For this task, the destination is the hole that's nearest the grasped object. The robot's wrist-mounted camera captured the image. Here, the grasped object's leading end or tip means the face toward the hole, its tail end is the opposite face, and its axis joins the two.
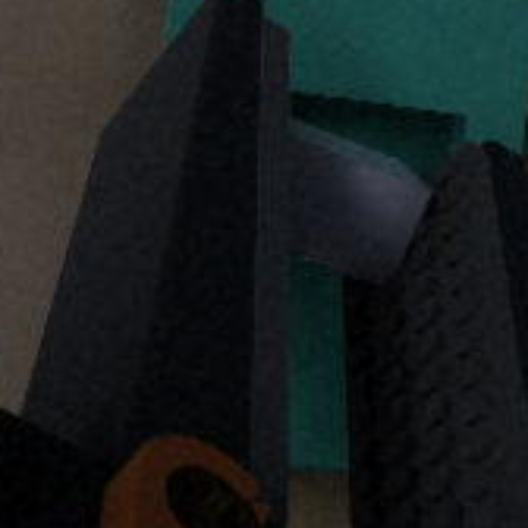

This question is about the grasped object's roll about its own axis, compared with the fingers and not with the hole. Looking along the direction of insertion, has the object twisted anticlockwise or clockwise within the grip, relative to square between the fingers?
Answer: anticlockwise
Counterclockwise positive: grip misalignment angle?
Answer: +8.6°
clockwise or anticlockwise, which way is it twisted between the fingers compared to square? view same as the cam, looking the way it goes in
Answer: anticlockwise
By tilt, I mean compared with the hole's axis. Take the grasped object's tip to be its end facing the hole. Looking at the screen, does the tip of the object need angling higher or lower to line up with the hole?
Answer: Lower
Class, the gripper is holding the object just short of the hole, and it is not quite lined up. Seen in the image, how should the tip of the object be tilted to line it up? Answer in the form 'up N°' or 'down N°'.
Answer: down 9.5°
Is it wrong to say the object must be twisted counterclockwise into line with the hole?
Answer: No
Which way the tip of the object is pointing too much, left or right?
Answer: It points too much to the left.
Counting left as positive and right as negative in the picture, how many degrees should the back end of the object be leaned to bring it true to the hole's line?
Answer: 7.8°
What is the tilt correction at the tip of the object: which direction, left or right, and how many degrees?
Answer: Right, 7.8°
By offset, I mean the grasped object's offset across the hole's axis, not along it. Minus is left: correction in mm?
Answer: 10 mm
